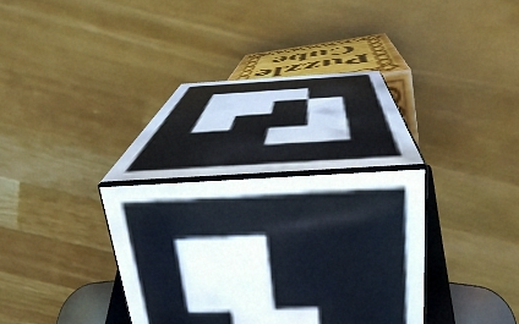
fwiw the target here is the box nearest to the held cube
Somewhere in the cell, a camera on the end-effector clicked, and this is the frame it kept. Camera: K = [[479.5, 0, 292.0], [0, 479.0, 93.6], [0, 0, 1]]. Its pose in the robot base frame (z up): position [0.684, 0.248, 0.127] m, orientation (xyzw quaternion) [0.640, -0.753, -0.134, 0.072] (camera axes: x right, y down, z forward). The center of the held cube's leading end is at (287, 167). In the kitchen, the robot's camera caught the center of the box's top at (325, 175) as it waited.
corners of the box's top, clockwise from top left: (211, 98), (412, 68), (431, 247), (250, 267)
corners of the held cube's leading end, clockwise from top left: (179, 83), (381, 69), (384, 242), (207, 250)
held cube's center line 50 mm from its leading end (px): (276, 288)
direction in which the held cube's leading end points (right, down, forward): [0.03, -0.33, 0.94]
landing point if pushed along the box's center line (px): (288, 160)
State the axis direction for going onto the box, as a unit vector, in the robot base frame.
[0.00, 0.00, -1.00]
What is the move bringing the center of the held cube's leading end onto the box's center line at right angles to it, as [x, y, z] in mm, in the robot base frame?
[-6.3, -10.1, 0.0]
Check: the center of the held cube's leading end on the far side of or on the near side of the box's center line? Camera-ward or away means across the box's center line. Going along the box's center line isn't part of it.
near side
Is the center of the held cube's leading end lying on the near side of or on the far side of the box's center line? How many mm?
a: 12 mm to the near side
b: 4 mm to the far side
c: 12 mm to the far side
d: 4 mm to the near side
d
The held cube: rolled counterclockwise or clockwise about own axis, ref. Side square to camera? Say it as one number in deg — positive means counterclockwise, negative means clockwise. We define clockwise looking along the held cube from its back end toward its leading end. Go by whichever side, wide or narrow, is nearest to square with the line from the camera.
9.6
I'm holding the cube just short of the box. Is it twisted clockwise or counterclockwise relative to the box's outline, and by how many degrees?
Clockwise, 5.3 degrees.
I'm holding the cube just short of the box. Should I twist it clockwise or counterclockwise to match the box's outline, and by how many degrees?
Counterclockwise, 5.3 degrees.
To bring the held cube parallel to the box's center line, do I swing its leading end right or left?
right
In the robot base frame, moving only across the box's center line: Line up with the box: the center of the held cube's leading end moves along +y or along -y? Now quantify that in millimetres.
-y, 10 mm
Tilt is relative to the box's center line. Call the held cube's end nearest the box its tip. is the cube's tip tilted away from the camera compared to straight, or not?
no
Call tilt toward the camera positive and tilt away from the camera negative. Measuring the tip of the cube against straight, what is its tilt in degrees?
+1.8°
